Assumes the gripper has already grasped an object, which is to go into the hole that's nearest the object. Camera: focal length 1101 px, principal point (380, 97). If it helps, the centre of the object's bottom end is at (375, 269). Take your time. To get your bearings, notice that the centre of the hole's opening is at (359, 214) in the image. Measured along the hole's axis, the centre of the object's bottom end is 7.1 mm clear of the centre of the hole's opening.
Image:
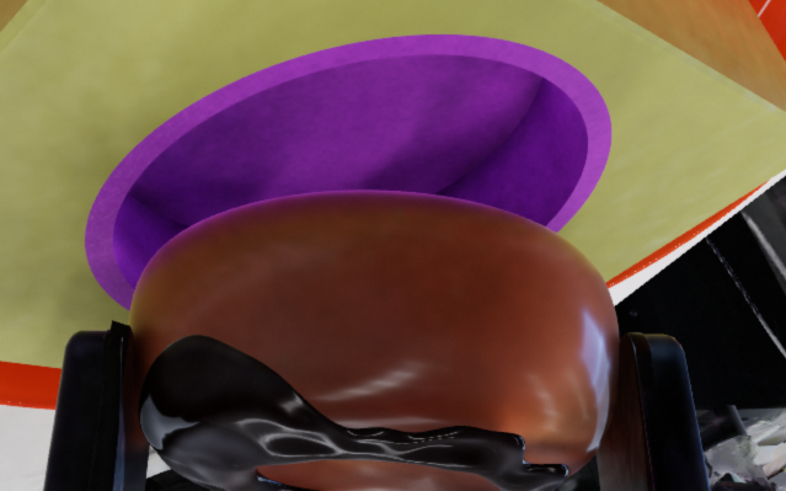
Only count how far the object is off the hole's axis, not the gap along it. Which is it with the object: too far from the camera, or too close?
Too far from the camera, 2.7 mm.
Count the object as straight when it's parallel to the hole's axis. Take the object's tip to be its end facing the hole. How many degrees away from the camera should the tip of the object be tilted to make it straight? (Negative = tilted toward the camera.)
5.0°
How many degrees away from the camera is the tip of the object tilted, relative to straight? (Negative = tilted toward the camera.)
-5.0°
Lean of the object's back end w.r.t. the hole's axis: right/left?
Left
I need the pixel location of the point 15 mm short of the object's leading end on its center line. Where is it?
(372, 383)
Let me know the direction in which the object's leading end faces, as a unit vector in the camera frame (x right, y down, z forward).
[0.02, -0.87, 0.50]
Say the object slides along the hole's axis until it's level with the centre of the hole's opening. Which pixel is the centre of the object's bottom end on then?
(362, 224)
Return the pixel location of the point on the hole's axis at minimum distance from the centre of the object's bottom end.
(372, 261)
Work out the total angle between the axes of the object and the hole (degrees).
16.7
